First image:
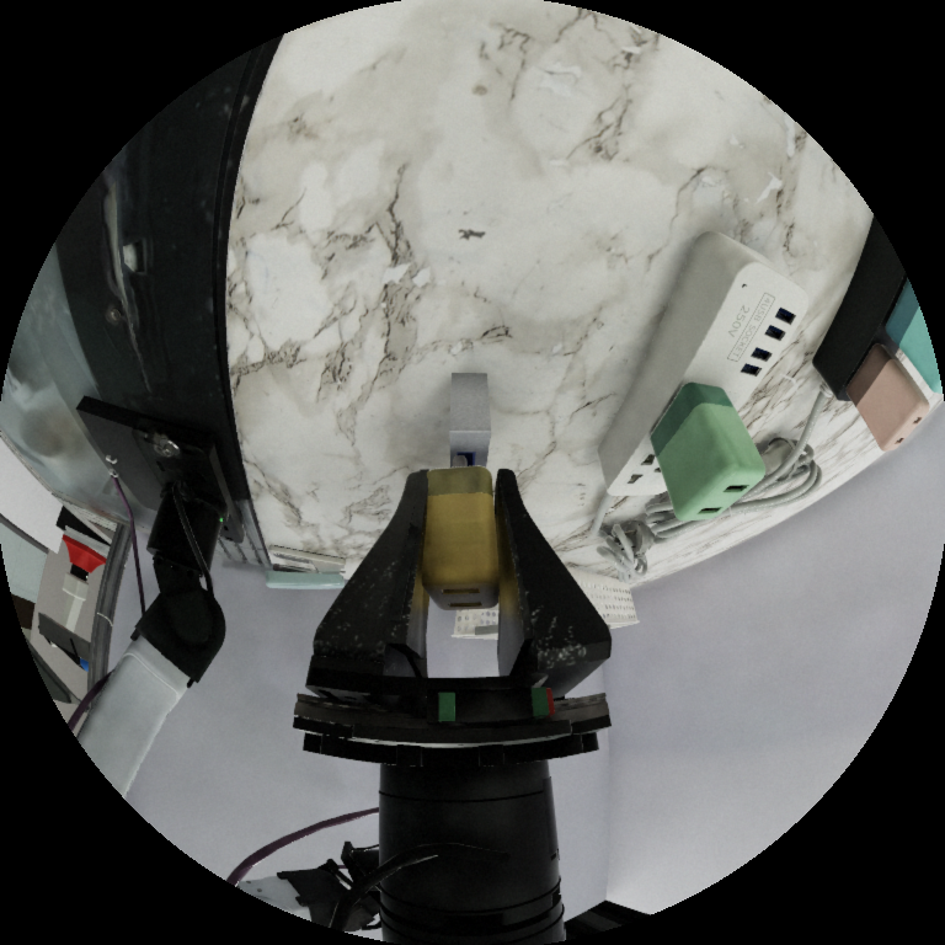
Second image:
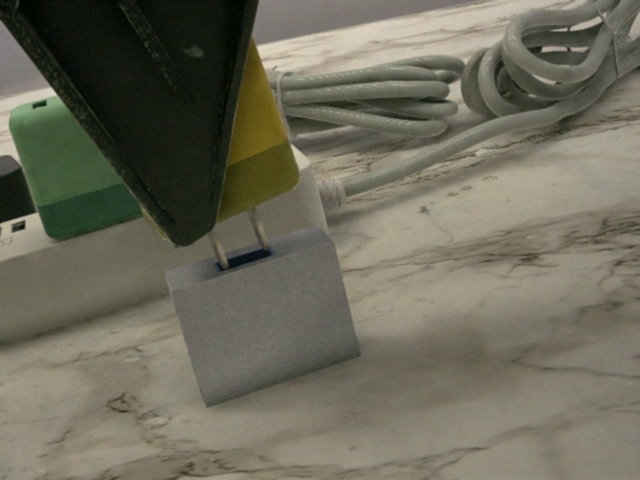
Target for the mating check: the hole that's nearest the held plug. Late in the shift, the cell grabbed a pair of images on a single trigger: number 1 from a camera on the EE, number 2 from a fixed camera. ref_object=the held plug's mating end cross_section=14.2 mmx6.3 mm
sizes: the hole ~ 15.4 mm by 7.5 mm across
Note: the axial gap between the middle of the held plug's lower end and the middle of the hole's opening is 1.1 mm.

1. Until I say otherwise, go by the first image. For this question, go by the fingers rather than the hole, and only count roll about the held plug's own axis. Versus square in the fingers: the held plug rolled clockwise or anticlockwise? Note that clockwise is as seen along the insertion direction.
Anticlockwise
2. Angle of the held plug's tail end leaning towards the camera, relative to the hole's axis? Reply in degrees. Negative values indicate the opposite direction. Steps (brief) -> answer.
If it were straight, the held plug would be seen about 56° from end-on
It's seen about 51° from end-on
Its tail end leans 56 - 51 = 5° nearer to the camera, so its leading end points further from the camera
Final answer: 5
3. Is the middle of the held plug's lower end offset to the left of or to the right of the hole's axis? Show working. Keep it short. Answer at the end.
Leading end at (461, 465), hole at (465, 462)
Gap along the axis ≈ 1.1 mm
Pushed straight in, it lands at (461, 463)
Its miss has a component of 4.6 px to the left
Scale that way ≈ 2.17 px/mm
Offset = 4.6 / 2.17 = 2.1 mm
Final answer: Left
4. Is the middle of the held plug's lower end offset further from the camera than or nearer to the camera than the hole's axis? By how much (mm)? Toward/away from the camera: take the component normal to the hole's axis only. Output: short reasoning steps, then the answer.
The first image: leading end at (461, 465), hole at (465, 462)
The second image: leading end at (245, 257), hole at (244, 259)
Let g be the gap along the axis, d the offset away from the first image's camera, and s the offset to the right in the first image
s ≈ -2.1 mm
In the first image it looks 1.0 mm out along the axis: 0.83 g + 0.56 d = 1.0
In the second image it looks 0.4 mm across the axis (right is positive): 0.99 d - 0.13 s = 0.4
Solving: g = 1.1 mm, d = 0.1 mm
Final answer: Further, 0.1 mm
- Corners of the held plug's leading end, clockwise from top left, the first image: (453, 455), (465, 454), (468, 474), (457, 474)
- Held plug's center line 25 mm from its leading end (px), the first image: (461, 511)
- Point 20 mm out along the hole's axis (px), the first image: (466, 501)
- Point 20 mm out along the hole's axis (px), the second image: (226, 193)
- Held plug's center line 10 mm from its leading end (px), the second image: (233, 225)
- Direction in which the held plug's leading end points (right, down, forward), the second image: [0.31, 0.88, 0.36]
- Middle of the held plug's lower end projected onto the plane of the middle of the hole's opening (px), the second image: (246, 261)
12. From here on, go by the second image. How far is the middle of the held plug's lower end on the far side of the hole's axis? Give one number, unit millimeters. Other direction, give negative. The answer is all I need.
-2.1
